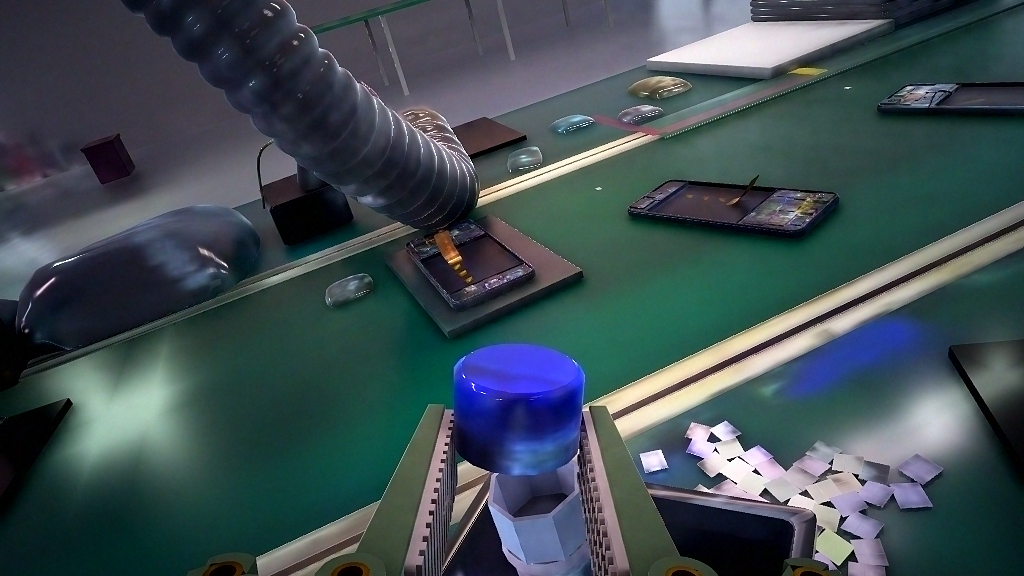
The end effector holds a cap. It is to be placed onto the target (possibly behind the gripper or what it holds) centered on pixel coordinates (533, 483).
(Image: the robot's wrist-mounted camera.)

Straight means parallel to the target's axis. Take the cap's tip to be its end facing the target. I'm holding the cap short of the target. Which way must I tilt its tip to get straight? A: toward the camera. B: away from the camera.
B
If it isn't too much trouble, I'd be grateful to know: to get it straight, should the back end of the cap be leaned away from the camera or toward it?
Toward
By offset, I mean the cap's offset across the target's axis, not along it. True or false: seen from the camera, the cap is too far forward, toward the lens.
True
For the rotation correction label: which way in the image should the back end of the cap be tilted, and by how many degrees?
Left, 18°
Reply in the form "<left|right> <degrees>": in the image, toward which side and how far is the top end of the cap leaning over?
right 18
